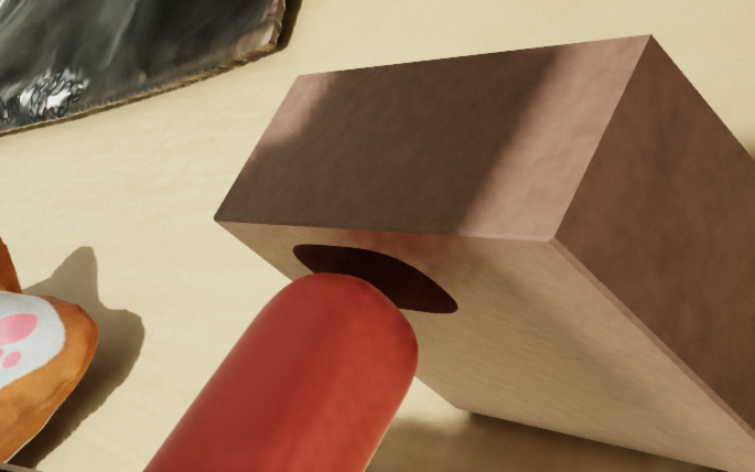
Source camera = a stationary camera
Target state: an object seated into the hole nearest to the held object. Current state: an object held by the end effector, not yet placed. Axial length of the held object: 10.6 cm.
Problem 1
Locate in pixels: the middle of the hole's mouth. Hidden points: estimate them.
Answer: [372, 278]
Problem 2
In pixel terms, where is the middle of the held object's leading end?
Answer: [368, 291]
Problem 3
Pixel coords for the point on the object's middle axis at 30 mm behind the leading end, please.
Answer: [275, 436]
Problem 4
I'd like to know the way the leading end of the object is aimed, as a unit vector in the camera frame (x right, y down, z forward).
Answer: [0.52, -0.77, 0.36]
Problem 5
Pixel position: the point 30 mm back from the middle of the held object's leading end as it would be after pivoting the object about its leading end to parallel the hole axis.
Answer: [287, 444]
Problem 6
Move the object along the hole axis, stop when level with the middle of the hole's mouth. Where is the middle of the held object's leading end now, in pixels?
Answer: [376, 277]
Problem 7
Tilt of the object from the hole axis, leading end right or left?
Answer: right
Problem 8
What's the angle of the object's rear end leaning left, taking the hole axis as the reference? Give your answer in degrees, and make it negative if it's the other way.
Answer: 5
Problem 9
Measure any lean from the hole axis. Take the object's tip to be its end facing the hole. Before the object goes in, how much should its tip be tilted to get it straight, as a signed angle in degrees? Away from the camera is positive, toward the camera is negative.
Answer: -2°
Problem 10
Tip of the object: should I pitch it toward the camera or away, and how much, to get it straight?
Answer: Toward, 2°
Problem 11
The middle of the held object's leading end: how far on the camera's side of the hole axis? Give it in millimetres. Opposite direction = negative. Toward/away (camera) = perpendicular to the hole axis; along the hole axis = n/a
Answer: 2
